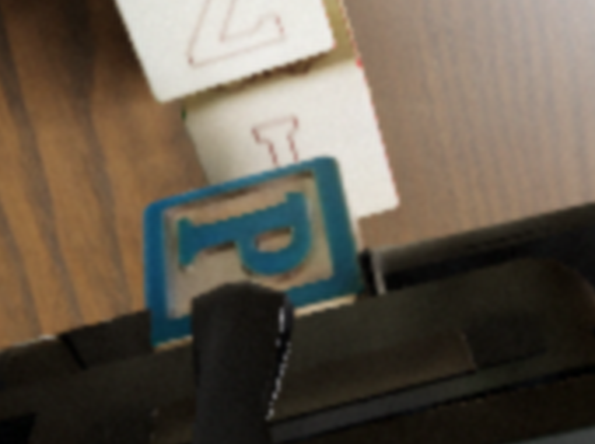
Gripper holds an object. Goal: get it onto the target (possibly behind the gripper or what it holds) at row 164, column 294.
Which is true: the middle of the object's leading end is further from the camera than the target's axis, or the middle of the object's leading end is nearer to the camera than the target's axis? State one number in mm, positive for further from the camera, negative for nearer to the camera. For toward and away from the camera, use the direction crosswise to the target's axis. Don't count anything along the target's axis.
2

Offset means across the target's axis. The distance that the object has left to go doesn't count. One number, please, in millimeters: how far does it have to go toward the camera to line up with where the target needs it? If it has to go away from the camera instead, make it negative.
+2 mm

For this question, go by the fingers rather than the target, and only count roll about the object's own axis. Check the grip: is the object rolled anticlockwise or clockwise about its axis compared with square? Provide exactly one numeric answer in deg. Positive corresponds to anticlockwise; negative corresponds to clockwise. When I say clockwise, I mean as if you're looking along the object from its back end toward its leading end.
2

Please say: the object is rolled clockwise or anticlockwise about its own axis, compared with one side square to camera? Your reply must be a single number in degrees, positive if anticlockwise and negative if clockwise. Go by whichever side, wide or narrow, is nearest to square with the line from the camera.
10

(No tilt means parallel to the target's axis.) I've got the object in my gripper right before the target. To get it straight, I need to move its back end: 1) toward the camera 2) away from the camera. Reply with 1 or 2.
1

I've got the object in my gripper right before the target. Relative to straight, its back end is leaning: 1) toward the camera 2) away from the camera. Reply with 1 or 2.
2
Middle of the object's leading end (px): (264, 247)
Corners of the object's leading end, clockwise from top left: (142, 202), (334, 150), (377, 289), (202, 335)
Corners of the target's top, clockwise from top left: (180, 116), (362, 63), (401, 209), (231, 256)
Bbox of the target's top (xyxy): [180, 63, 401, 256]
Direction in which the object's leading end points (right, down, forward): [-0.07, -0.63, 0.77]
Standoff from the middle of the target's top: 20 mm
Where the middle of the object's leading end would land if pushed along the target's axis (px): (255, 180)
